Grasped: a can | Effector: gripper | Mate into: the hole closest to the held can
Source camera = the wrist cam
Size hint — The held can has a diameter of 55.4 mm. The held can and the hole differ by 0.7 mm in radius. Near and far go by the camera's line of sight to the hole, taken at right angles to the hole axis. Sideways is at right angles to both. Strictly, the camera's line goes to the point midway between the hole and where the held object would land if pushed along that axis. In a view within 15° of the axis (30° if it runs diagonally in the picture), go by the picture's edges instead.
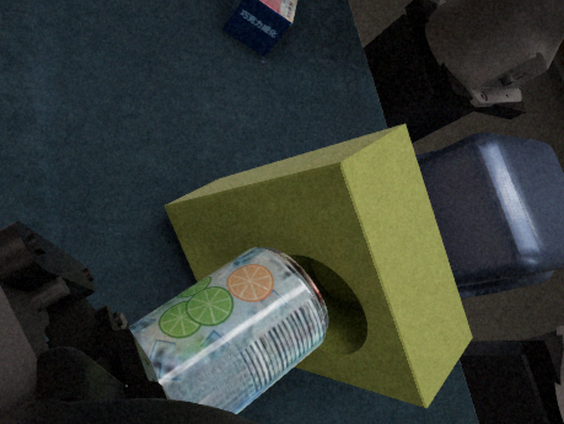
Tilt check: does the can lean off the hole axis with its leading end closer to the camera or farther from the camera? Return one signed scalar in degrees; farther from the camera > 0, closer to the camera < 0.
-10.9
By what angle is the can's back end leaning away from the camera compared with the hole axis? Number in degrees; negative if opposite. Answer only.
10.9
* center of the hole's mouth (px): [313, 305]
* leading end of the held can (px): [289, 290]
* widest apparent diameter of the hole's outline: 121 px
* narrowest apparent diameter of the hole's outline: 71 px
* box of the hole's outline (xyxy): [269, 254, 367, 354]
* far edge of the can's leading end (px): [275, 304]
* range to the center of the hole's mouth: 20.5 cm
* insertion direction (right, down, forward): [0.74, -0.41, 0.53]
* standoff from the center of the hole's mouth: 8.1 mm
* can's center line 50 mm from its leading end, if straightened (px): [216, 349]
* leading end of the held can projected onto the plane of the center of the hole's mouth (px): [299, 282]
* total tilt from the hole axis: 11.3°
